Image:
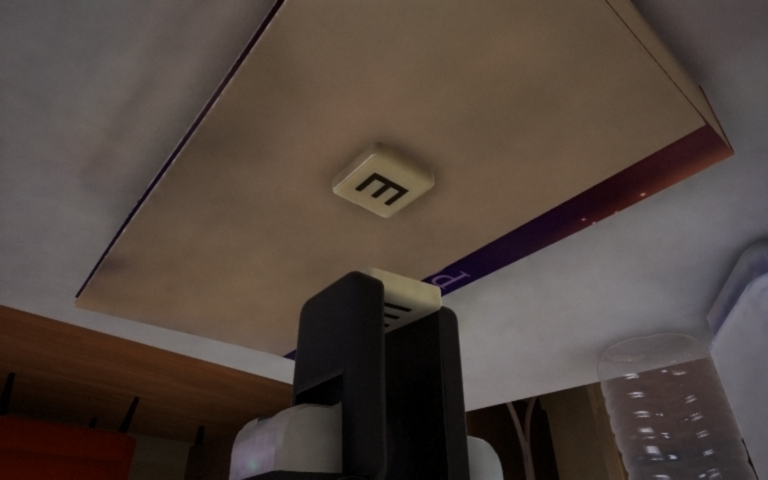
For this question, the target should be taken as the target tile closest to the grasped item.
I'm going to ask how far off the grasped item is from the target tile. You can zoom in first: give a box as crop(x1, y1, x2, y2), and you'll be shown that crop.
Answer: crop(290, 110, 540, 360)
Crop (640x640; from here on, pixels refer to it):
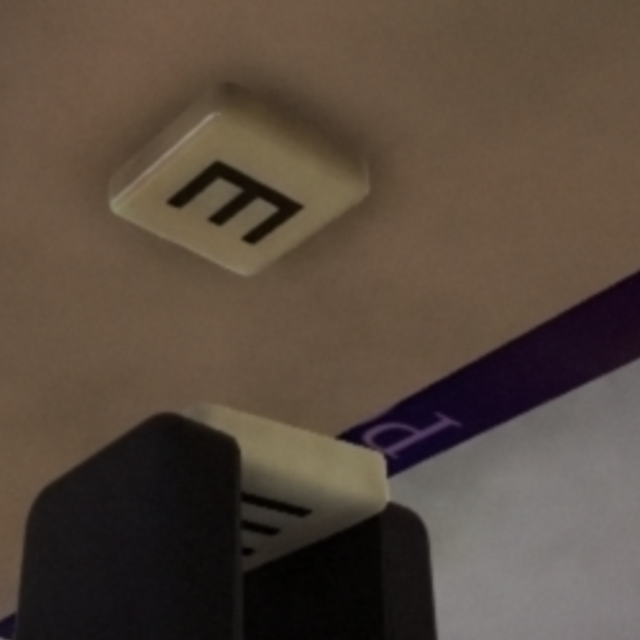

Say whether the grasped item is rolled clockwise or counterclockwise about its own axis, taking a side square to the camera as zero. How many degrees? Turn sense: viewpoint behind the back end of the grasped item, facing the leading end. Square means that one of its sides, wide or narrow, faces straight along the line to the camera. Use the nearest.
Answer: clockwise, 30°

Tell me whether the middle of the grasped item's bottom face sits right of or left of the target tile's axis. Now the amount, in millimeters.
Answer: left, 0.2 mm

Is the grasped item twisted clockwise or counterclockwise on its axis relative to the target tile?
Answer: counterclockwise

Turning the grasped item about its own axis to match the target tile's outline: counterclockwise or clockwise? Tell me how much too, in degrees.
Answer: clockwise, 10°

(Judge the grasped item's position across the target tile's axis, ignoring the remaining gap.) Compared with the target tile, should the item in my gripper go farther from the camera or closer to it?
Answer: It should go closer to the camera.

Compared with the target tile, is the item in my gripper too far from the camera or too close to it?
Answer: It's too far from the camera.

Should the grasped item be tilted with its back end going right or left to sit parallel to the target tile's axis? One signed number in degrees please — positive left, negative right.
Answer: -1

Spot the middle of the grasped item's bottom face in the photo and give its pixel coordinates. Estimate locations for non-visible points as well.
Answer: (240, 472)

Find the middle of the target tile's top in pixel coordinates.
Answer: (238, 203)

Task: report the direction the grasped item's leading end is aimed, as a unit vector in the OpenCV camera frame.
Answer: [0.00, -0.84, 0.55]

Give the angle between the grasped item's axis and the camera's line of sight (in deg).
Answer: 63°

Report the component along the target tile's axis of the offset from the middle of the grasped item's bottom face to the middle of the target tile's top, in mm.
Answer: 27.7 mm

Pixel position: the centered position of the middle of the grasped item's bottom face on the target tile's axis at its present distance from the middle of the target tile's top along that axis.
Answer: (242, 454)

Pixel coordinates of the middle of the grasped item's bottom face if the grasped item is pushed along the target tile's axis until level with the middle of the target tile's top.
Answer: (236, 225)
